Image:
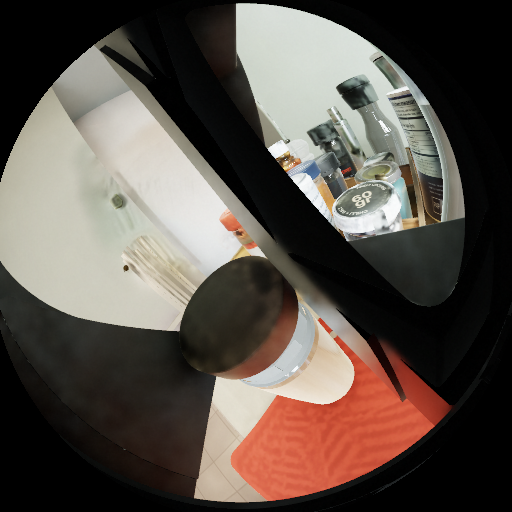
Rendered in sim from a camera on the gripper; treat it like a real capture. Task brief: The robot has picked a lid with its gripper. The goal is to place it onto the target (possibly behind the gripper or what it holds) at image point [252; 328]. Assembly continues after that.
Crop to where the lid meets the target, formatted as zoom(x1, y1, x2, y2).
zoom(170, 230, 350, 410)
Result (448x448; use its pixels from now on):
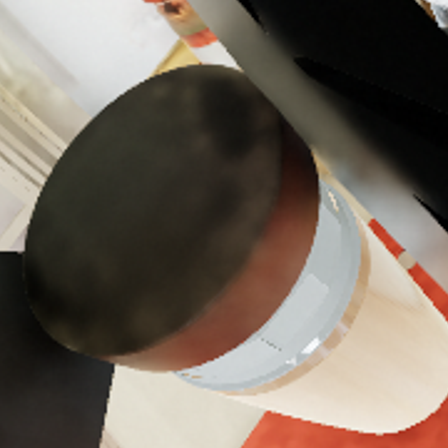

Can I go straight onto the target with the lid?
Not yet. Swing the lid's rear end 3.1 deg toward the top of the picture and 8.2 deg further from the camera, pivoting on its leading end. Then slide it straight on.
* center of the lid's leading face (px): (177, 224)
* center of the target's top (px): (205, 245)
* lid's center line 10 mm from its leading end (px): (138, 198)
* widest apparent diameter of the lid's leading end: 297 px
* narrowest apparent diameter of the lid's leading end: 218 px
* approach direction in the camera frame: [0.59, 0.68, 0.42]
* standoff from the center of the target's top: 7.3 mm
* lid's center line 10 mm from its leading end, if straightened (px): (136, 192)
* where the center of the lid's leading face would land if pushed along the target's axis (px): (204, 245)
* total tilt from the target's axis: 8.8 deg
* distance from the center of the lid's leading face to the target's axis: 0.4 mm
